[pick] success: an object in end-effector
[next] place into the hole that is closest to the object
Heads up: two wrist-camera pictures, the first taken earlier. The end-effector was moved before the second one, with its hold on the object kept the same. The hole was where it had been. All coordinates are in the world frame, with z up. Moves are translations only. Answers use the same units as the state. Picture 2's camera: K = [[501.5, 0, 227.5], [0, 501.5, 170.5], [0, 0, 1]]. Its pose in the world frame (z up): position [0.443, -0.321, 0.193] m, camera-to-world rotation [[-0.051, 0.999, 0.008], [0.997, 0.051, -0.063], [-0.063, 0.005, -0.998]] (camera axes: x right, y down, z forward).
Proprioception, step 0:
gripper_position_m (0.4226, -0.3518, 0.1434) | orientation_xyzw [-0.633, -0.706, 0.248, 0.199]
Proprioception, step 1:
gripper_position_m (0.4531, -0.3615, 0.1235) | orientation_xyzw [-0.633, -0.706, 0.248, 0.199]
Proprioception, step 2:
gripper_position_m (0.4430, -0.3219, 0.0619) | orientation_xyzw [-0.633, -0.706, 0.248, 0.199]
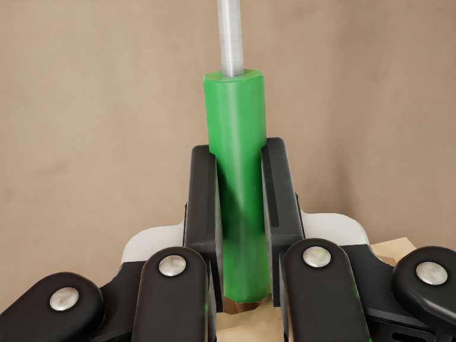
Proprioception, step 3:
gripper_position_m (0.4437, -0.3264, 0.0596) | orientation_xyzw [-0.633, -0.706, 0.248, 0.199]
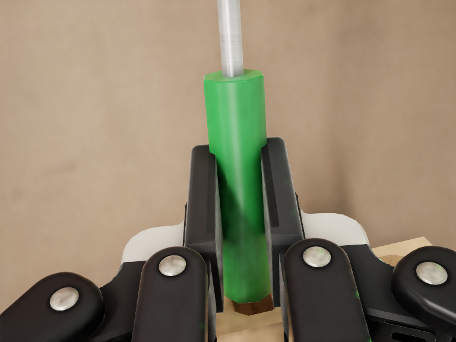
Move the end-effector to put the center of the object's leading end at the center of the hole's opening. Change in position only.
(0.0021, 0.0033, 0.0024)

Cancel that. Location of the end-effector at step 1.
(0.4531, -0.3615, 0.1235)

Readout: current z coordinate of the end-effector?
0.0596

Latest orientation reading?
[-0.633, -0.706, 0.248, 0.199]

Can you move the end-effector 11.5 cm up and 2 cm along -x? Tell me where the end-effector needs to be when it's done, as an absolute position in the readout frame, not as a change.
(0.4237, -0.3264, 0.1746)
